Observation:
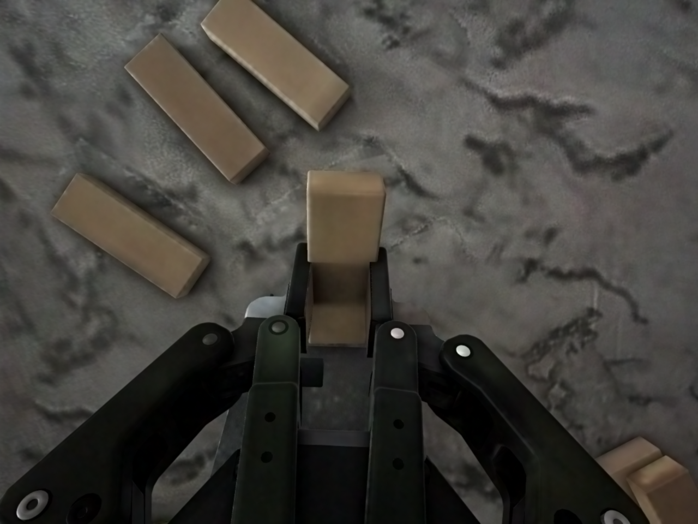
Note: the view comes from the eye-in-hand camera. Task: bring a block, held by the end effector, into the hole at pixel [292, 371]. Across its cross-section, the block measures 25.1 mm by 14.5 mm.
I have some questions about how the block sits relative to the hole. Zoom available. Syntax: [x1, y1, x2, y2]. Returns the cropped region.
[80, 120, 450, 490]
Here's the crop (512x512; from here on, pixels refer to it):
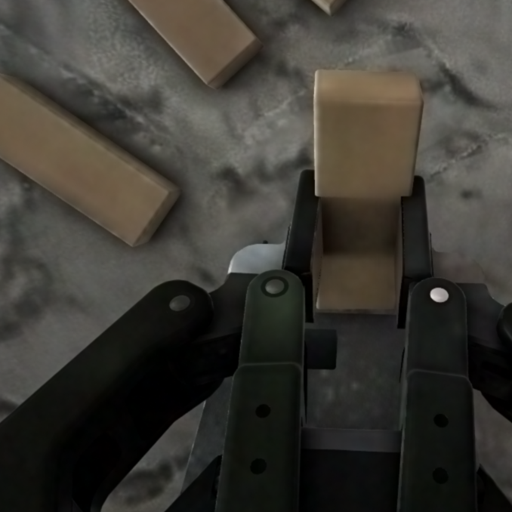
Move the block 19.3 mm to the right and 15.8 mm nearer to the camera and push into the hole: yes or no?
No. That move goes the wrong way. Swing the block's back end 5.9° further from the camera, pivoting on its leading end. Twist it 2.8° clockwise, as seen from its back end. Move the block 19.3 mm to the left and 15.8 mm nearer to the camera. Then push it straight in.
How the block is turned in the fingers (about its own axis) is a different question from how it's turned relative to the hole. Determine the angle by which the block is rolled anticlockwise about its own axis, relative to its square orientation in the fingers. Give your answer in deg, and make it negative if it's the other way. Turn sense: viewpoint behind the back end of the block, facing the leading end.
3.6
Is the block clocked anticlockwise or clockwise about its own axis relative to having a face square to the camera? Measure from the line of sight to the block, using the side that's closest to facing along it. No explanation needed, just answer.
anticlockwise
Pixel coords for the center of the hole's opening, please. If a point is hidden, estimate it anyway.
[294, 347]
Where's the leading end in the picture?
[356, 292]
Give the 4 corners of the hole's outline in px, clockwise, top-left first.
[255, 327], [338, 329], [335, 369], [246, 367]
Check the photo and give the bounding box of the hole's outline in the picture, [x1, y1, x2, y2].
[246, 327, 338, 369]
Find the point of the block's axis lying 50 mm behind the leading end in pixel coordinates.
[363, 169]
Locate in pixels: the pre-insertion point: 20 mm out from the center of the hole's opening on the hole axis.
[292, 300]
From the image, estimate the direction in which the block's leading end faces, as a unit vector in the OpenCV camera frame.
[-0.06, 0.76, 0.65]
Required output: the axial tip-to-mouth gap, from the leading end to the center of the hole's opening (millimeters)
7.6 mm
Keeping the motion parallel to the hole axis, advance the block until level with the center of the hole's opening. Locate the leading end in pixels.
[355, 308]
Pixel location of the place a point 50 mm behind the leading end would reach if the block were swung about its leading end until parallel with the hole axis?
[362, 158]
